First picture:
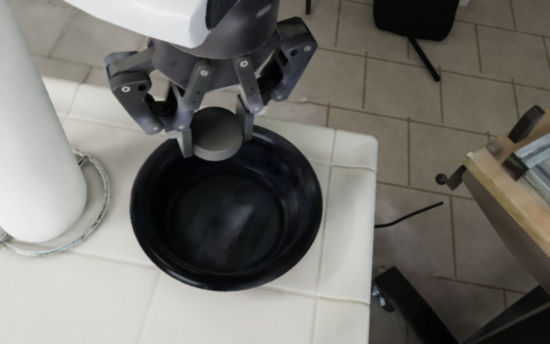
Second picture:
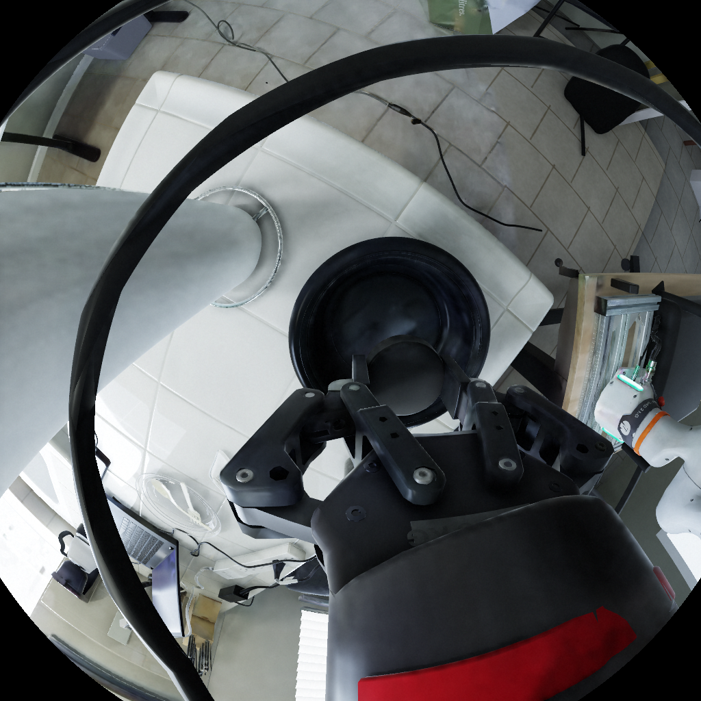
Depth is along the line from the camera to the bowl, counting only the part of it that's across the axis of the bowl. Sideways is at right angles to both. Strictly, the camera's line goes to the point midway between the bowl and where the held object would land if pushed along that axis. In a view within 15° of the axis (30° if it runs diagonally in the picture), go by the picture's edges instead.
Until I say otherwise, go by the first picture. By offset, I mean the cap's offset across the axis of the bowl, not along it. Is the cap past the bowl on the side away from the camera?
Yes
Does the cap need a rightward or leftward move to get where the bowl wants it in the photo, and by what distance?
Rightward, 11.1 mm
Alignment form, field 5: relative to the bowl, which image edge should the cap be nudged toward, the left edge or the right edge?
Right edge
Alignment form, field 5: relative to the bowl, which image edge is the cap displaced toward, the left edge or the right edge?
Left edge
